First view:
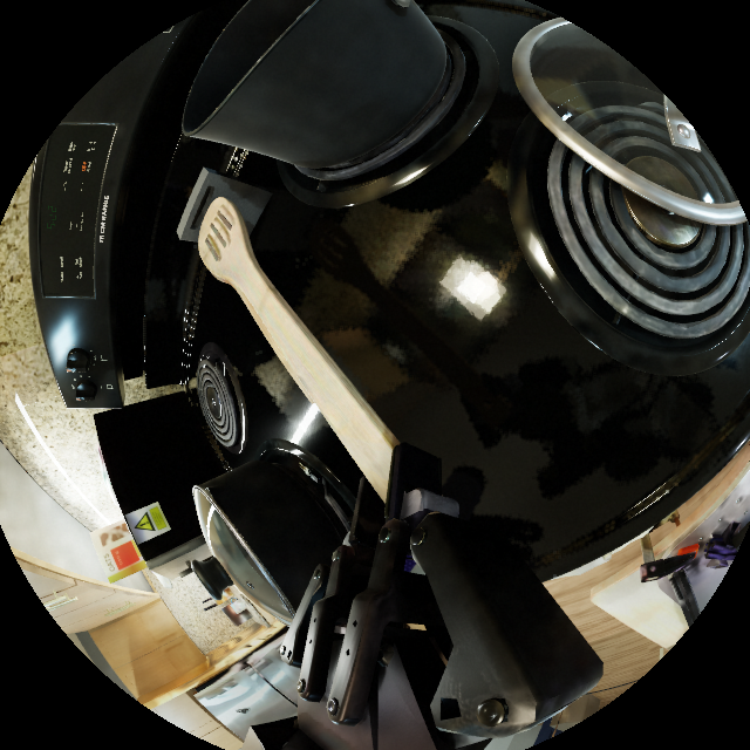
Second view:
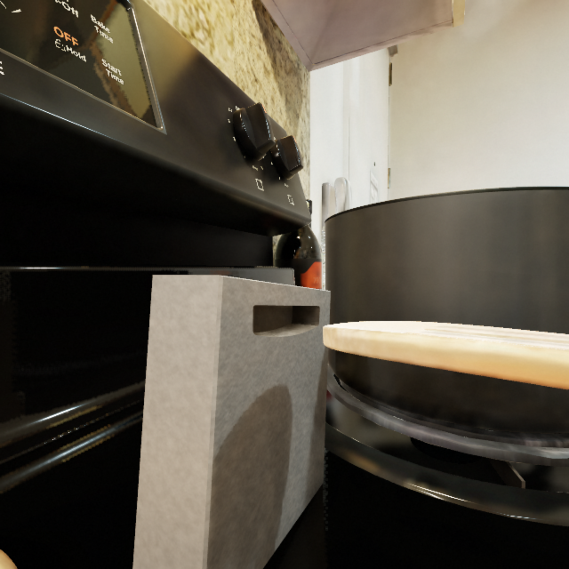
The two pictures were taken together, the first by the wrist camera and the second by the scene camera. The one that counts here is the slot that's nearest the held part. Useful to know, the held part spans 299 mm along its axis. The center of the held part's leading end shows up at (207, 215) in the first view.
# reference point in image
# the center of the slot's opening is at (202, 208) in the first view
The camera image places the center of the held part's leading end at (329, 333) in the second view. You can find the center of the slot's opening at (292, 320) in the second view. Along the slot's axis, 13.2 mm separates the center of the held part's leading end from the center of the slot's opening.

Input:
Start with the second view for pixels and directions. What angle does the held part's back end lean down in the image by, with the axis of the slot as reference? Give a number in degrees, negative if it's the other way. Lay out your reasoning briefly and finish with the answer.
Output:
Leading end at (329, 333)
30 mm back along its center line: (444, 342)
If it were straight, that would be at (444, 344)
The difference has a component of 1.9 px up in the image
At about 4.07 px/mm, that's 1.9 / 4.07 = 0.5 mm
Its back end leans asin(0.5 / 30) = 1° that way, so its leading end points down in the image
Final answer: -1
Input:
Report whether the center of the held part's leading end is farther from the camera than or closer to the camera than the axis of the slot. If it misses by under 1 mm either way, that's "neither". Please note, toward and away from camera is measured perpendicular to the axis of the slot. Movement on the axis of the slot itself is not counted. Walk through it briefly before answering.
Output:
The second view: leading end at (329, 333), slot at (292, 320)
The first view: leading end at (207, 215), slot at (202, 208)
Let g be the gap along the axis, d the offset away from the second view's camera, and s the offset downward in the second view
s ≈ 2.8 mm
In the second view it looks 11.0 mm out along the axis: 0.9 g + 0.44 d - 0.01 s = 11.0
In the first view it looks -0.2 mm across the axis (right is positive): 0.85 d + 0.53 s = -0.2
Solving: g = 13.2 mm, d = -2.0 mm
Final answer: closer
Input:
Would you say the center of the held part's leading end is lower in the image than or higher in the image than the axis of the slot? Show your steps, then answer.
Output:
Leading end at (329, 333), slot at (292, 320)
Gap along the axis ≈ 13.2 mm
Pushed straight in, it lands at (289, 329)
Its miss has a component of 9.0 px down in the image
Scale that way ≈ 3.18 px/mm
Offset = 9.0 / 3.18 = 2.8 mm
Final answer: lower
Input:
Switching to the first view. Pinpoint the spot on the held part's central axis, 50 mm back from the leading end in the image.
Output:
(221, 237)
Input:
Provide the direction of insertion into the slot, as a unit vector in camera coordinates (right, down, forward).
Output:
[-0.63, -0.73, 0.27]
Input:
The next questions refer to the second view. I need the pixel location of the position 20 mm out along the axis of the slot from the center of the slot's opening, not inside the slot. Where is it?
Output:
(354, 325)
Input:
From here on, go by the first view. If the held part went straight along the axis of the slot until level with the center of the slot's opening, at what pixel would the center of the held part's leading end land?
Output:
(204, 210)
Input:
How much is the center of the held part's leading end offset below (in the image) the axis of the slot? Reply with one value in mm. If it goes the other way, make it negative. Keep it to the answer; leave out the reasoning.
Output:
3.5
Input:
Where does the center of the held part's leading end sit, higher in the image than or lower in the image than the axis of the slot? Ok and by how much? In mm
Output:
lower, 3.5 mm
